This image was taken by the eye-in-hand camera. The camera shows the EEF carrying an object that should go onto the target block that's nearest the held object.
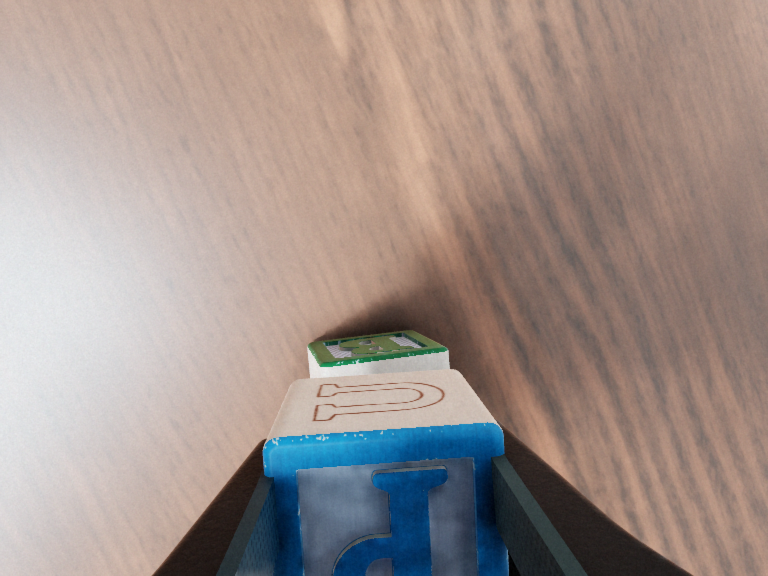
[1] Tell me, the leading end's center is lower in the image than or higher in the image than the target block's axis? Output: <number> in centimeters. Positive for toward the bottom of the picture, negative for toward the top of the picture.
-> -0.25

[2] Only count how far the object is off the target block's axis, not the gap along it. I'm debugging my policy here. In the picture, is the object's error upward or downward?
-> Upward

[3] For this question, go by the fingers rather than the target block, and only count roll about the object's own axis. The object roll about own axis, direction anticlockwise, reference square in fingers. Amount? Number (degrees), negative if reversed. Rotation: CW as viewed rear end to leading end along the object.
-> -1

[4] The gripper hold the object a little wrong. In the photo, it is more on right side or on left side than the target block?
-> Left side

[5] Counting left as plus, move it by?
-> -9.3 mm

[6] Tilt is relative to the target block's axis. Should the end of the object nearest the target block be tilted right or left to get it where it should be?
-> left

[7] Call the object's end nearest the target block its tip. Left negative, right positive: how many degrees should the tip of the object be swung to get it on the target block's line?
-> -11°

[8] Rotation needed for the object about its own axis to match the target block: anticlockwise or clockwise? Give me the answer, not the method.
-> anticlockwise

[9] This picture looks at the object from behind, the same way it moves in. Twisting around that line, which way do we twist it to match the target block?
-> Counterclockwise.
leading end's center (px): (380, 455)
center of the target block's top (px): (392, 420)
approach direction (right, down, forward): [-0.23, -0.07, 0.97]
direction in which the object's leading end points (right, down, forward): [-0.05, -0.10, 0.99]
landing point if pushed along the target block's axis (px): (352, 412)
